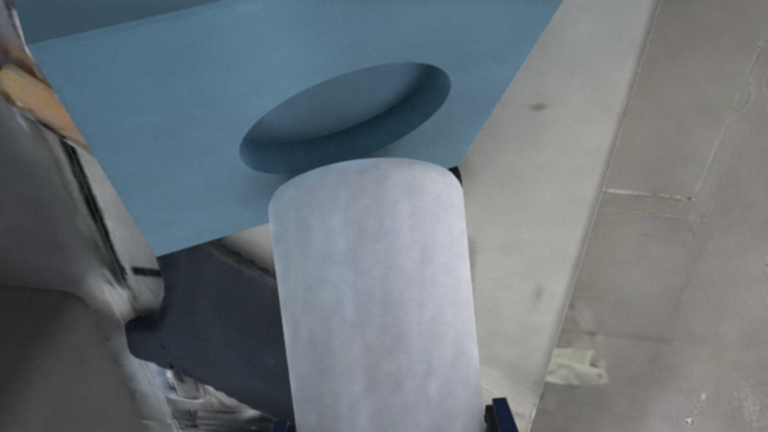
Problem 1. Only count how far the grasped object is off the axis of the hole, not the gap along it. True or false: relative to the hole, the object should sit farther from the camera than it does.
False
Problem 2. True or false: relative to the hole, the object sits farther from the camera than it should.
True
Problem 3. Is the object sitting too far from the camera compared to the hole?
Yes
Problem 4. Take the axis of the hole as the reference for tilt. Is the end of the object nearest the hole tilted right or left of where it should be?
right
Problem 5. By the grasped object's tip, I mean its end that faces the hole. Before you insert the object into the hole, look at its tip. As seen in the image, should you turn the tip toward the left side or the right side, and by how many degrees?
The left side, 13 degrees
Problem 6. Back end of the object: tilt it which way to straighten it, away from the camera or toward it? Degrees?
Away from the camera, 5°
